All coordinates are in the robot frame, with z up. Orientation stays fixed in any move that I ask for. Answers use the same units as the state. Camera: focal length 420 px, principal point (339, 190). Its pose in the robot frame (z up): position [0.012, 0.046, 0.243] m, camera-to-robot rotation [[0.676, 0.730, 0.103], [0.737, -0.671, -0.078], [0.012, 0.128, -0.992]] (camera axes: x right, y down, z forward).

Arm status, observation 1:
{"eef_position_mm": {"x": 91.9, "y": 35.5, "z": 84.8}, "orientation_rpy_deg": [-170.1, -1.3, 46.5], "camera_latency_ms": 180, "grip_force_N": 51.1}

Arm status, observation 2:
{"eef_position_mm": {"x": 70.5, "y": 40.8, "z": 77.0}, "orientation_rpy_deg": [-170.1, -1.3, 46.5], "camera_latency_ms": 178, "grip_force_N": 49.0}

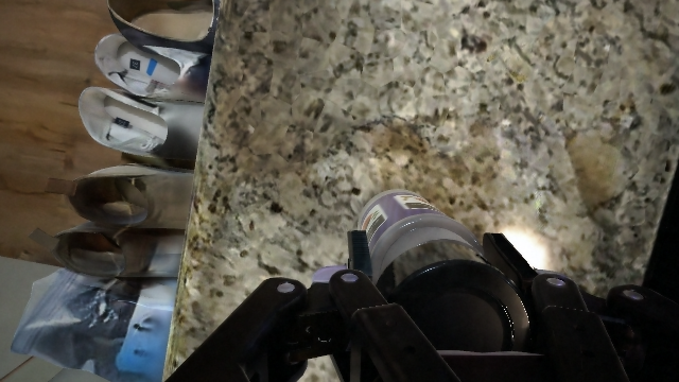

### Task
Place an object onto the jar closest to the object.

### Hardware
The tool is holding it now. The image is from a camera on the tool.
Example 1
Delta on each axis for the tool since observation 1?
{"x": -21.4, "y": 5.3, "z": -7.8}
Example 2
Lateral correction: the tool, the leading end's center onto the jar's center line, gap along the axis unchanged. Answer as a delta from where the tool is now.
{"x": 0.0, "y": 3.7, "z": 0.0}
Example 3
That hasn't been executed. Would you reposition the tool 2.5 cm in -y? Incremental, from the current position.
{"x": 0.0, "y": -25.0, "z": 0.0}
